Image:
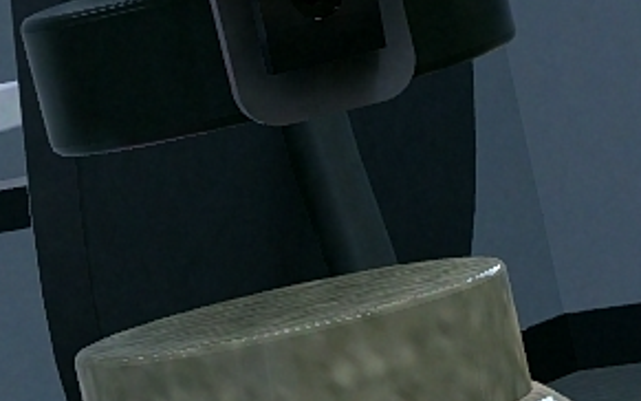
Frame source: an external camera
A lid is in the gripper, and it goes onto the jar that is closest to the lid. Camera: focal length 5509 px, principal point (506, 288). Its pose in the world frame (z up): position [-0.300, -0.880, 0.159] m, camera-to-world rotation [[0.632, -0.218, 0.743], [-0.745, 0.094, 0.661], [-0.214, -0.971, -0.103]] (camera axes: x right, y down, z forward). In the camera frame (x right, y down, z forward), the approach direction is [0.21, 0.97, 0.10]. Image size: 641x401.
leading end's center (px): (286, 97)
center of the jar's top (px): (288, 306)
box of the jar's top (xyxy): [72, 254, 500, 360]
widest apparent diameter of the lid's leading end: 480 px
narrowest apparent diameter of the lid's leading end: 33 px
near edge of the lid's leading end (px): (291, 113)
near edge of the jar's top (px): (292, 328)
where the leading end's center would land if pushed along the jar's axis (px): (328, 284)

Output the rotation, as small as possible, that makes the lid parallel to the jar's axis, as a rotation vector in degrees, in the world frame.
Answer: [1, 1, 0]

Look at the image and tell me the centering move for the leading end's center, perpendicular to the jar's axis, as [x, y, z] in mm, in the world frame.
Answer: [-15.7, -7.5, 0.0]

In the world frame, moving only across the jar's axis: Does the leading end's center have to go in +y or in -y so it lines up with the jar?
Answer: -y

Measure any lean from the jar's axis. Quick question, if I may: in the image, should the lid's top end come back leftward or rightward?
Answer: It should come back 2° rightward.

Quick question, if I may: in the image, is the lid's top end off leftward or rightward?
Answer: It is off 2° leftward.

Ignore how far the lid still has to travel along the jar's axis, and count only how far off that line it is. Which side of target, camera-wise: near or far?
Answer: Far.

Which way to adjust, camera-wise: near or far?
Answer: Near.

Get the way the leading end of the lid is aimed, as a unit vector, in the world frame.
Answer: [0.02, -0.02, -1.00]

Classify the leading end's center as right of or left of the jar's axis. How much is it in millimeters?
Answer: 5.5 mm right

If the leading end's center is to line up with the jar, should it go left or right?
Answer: left

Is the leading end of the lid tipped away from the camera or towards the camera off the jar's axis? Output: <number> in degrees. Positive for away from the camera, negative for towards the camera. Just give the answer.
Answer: 0
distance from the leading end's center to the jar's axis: 17.4 mm
